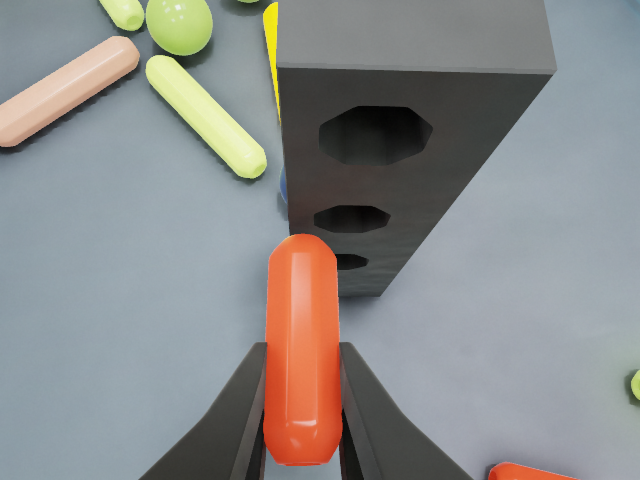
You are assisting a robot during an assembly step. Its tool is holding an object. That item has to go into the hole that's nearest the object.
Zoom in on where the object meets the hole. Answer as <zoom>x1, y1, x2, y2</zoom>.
<zoom>140, 150, 470, 480</zoom>
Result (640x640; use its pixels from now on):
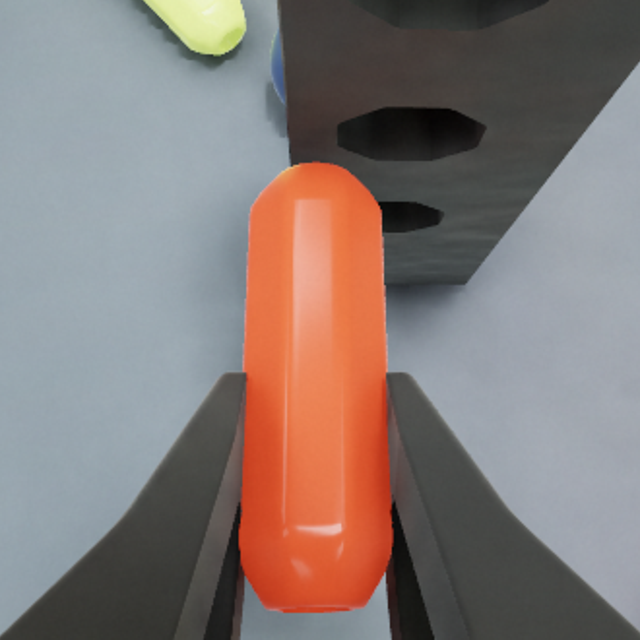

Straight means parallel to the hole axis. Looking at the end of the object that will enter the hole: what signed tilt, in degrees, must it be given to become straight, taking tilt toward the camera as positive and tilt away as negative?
11°

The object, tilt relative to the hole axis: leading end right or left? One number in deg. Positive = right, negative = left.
-1

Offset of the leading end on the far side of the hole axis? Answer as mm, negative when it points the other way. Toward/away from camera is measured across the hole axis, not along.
-0.3

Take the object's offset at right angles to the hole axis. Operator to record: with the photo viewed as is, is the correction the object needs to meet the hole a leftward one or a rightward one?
Rightward

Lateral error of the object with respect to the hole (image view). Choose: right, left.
Left

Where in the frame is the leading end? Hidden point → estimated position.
(315,181)

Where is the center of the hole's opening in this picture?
(409,136)

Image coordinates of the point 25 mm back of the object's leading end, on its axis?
(315,351)

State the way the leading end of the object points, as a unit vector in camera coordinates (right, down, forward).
[-0.02, -0.87, 0.50]

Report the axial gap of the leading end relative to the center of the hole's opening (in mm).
6.9

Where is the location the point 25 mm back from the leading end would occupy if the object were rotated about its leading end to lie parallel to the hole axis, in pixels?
(313,360)

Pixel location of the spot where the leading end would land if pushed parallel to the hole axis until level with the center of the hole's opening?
(316,135)
